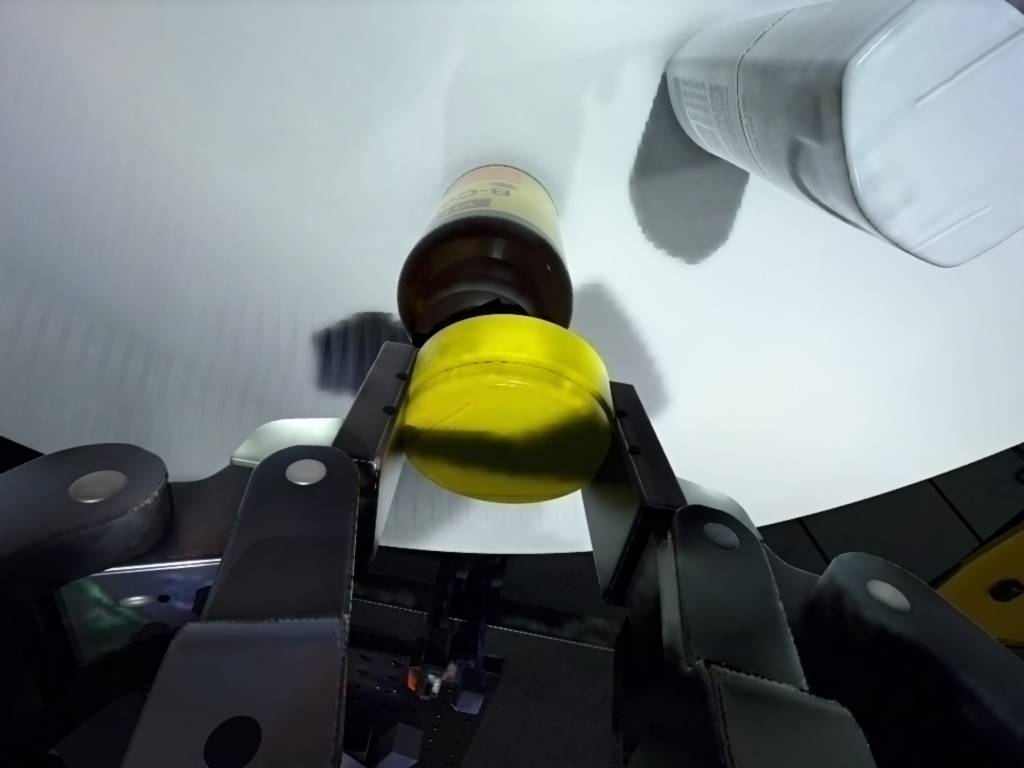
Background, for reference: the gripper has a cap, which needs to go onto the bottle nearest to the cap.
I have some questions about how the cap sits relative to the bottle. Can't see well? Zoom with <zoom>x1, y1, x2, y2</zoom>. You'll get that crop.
<zoom>330, 170, 730, 570</zoom>
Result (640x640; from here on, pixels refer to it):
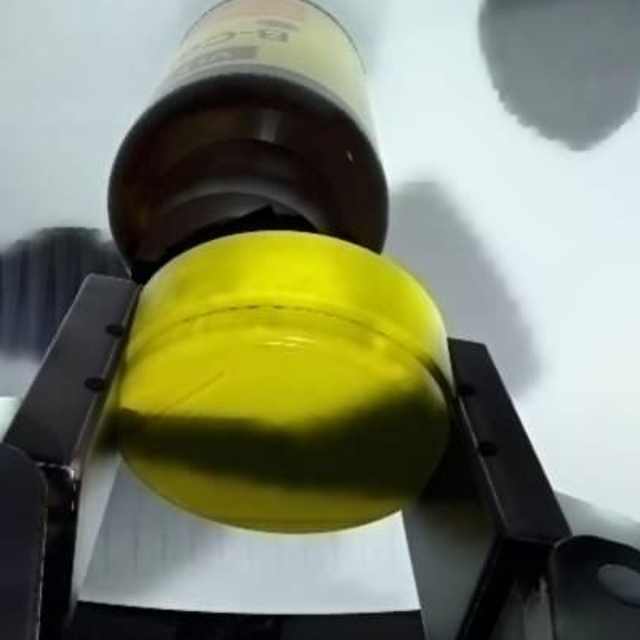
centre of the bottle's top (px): (236, 291)
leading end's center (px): (287, 353)
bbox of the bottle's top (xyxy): [131, 192, 341, 376]
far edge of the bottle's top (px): (229, 377)
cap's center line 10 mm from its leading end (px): (281, 416)
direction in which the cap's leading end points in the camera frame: [0.07, -0.73, 0.68]
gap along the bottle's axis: 19 mm
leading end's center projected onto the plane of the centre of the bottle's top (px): (291, 280)
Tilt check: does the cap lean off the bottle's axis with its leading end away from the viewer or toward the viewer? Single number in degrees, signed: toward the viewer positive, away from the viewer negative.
14
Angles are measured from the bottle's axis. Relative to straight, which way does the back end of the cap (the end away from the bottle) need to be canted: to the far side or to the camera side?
Camera side
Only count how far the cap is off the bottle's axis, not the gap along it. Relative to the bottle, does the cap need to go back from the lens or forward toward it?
Back from the lens, 3 mm.
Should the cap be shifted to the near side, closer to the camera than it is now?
No
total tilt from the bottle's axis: 14°
